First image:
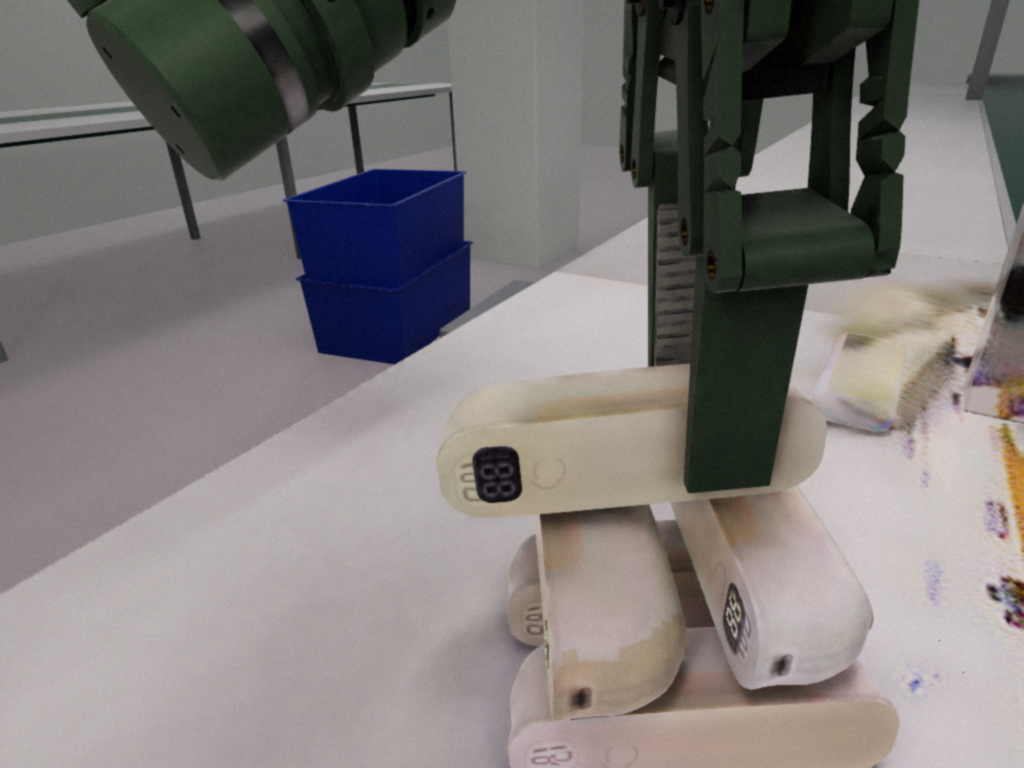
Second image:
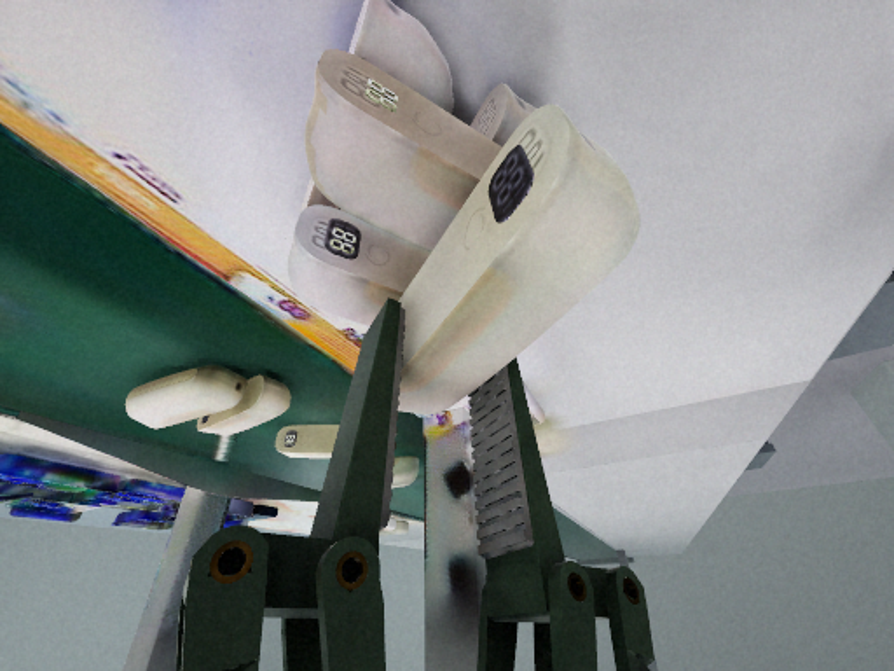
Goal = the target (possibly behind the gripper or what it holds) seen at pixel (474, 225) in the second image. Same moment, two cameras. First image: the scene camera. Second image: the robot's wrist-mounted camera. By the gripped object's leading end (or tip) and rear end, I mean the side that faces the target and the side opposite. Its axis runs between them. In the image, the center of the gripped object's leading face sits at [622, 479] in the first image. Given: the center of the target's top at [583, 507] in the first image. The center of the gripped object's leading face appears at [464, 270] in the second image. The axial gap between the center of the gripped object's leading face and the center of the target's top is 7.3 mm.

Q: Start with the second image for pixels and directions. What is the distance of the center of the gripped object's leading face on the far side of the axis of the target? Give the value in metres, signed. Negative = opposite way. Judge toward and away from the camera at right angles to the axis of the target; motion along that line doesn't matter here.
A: 0.0124

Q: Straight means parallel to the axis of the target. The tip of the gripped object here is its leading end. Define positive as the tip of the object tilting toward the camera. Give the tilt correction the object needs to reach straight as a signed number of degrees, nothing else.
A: 3.0

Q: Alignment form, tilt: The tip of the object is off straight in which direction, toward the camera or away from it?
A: The tip is off straight by 3.0° away from the camera.

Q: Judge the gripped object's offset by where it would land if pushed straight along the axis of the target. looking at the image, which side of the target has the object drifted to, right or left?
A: left

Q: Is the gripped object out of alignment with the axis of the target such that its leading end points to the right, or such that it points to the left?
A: left

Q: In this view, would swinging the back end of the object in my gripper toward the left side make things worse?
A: No
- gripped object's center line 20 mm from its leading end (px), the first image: [621, 426]
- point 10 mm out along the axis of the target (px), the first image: [583, 481]
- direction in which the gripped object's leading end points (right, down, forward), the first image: [0.09, 0.88, 0.46]
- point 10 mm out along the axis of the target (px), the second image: [477, 246]
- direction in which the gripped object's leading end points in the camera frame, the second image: [-0.07, -0.78, 0.62]
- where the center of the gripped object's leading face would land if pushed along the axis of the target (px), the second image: [463, 255]
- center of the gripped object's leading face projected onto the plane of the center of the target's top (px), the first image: [621, 498]
